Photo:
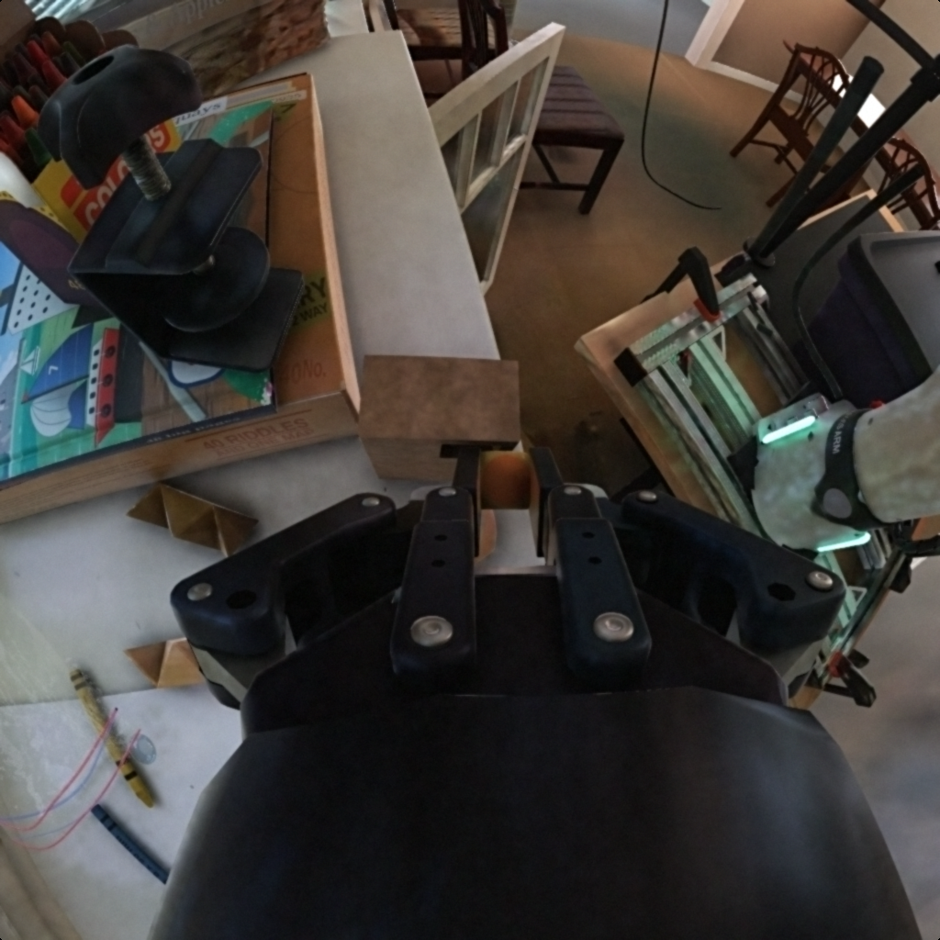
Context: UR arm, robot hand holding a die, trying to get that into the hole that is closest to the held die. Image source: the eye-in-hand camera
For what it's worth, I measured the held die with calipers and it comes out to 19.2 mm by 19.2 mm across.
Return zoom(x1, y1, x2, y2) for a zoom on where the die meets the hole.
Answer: zoom(400, 370, 600, 570)
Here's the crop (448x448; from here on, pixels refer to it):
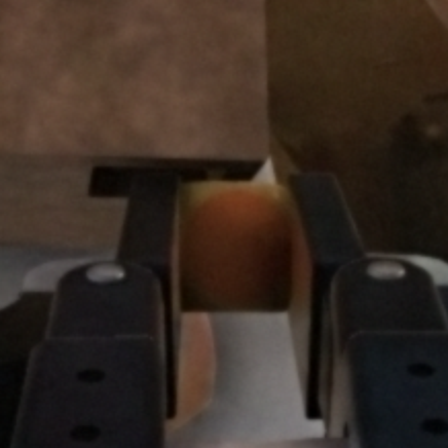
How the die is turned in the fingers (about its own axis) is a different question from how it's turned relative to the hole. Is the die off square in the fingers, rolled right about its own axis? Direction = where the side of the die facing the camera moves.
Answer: Yes
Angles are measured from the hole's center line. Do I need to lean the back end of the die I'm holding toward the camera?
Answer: Yes.
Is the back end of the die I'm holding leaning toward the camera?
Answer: No.
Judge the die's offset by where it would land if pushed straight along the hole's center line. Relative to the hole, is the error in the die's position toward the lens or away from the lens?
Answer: Toward the lens
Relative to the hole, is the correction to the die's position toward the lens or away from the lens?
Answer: Away from the lens
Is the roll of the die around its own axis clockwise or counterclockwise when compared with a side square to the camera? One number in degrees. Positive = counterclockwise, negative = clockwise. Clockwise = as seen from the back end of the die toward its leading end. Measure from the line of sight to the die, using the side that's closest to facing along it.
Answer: -11
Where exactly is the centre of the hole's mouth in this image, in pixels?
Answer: (153, 184)
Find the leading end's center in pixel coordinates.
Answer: (226, 187)
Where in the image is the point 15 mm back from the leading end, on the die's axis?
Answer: (226, 285)
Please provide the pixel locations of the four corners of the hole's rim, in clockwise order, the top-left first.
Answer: (92, 166), (227, 170), (206, 200), (87, 197)
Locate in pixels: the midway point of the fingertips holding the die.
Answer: (235, 240)
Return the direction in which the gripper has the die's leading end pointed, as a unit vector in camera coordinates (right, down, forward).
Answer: [0.01, -1.00, 0.08]
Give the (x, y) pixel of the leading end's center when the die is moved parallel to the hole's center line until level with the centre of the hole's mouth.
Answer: (226, 177)
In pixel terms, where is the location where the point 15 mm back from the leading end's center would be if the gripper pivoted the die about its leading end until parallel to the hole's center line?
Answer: (227, 284)
